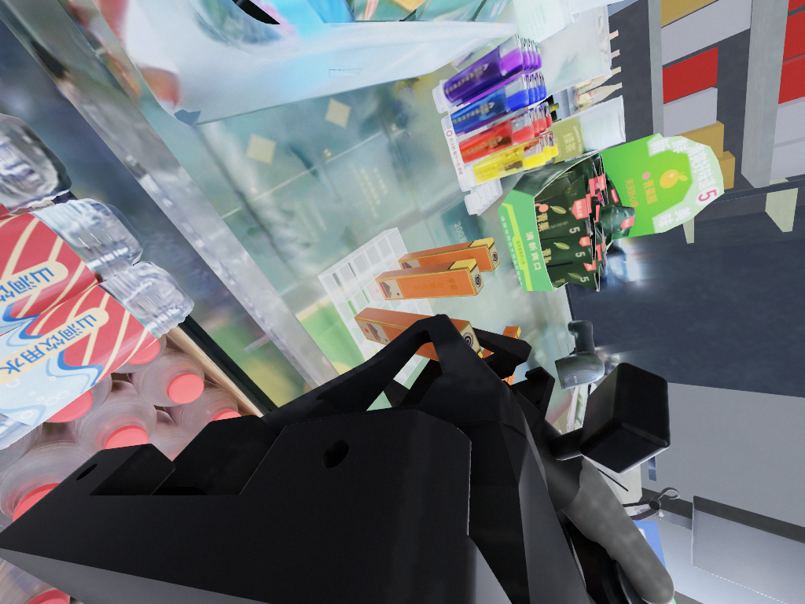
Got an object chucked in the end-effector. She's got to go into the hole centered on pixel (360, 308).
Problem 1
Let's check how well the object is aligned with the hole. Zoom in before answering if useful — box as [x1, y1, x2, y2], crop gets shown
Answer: [340, 260, 470, 390]
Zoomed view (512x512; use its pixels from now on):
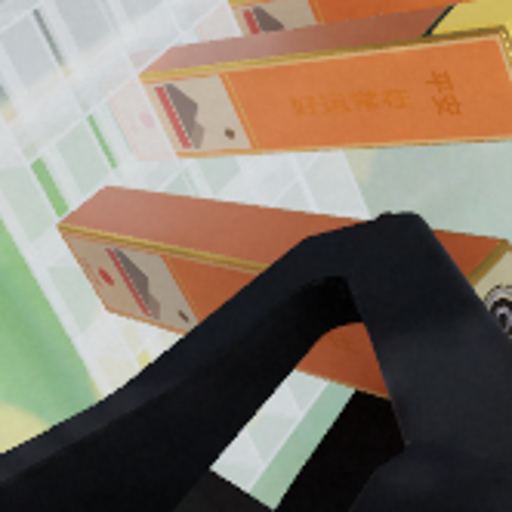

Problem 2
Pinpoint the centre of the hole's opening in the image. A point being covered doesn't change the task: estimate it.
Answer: [83, 191]

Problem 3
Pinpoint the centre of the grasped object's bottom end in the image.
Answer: [106, 248]

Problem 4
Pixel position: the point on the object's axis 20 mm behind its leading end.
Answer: [176, 263]

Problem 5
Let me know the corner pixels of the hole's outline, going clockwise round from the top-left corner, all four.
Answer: [30, 165], [83, 120], [132, 214], [83, 261]

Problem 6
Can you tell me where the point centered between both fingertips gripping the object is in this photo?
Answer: [396, 303]

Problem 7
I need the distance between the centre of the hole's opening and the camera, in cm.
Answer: 18.6 cm

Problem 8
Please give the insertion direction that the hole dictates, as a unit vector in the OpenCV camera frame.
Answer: [-0.75, 0.03, 0.66]

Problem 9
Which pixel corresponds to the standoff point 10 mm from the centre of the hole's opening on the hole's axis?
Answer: [125, 190]

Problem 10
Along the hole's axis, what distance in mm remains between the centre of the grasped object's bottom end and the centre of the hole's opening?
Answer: 5.9 mm

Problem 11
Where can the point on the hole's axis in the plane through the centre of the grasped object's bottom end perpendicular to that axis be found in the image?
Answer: [107, 190]

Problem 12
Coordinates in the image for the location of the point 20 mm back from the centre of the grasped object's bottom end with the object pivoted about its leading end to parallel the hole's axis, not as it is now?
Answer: [197, 250]

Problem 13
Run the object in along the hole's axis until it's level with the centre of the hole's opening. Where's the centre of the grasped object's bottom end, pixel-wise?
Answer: [82, 247]

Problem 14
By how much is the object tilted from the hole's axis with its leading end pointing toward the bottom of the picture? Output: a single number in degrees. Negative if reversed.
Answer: -5

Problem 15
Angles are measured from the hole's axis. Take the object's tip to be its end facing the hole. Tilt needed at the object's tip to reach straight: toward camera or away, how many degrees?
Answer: Toward, 12°

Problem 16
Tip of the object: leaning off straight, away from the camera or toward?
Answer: Away

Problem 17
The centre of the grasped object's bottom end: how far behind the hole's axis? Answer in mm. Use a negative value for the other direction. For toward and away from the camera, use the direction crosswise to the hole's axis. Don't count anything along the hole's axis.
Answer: -0.2
